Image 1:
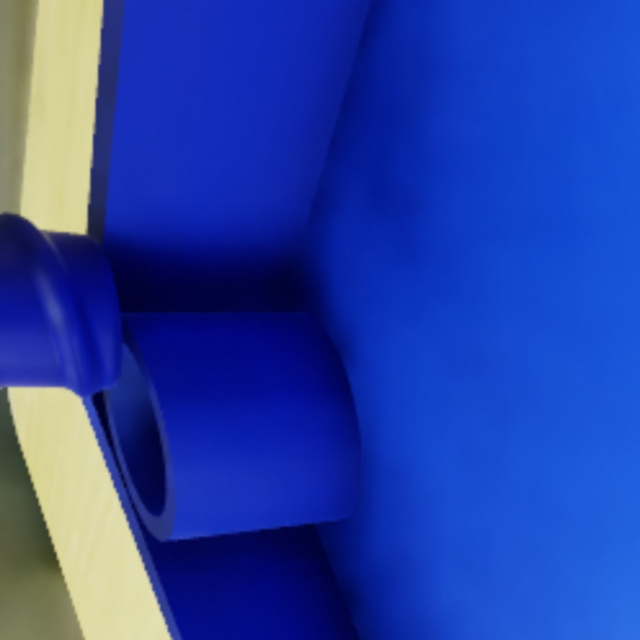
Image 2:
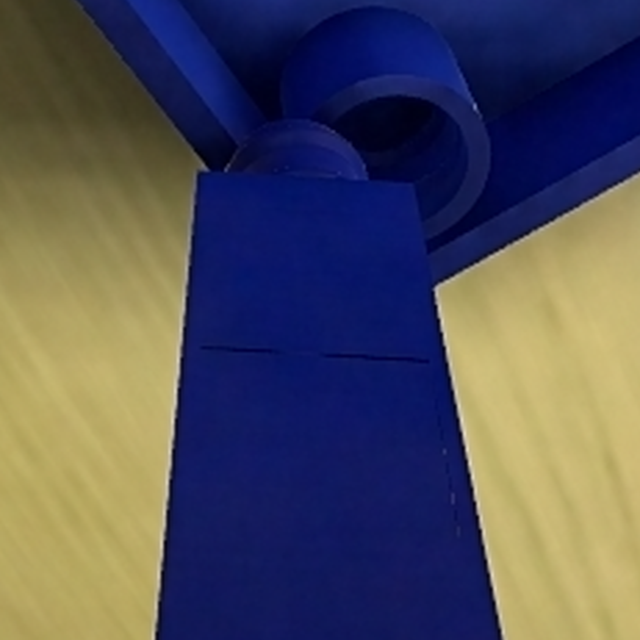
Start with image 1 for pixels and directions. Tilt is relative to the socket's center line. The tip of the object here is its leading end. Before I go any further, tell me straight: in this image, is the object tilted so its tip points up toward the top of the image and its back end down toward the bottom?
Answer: No
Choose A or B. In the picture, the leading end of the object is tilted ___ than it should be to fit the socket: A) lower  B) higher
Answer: A
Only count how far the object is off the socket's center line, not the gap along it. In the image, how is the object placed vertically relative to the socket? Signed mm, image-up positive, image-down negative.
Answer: +16 mm
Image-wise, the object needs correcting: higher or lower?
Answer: Lower
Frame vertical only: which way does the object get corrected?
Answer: Toward the bottom
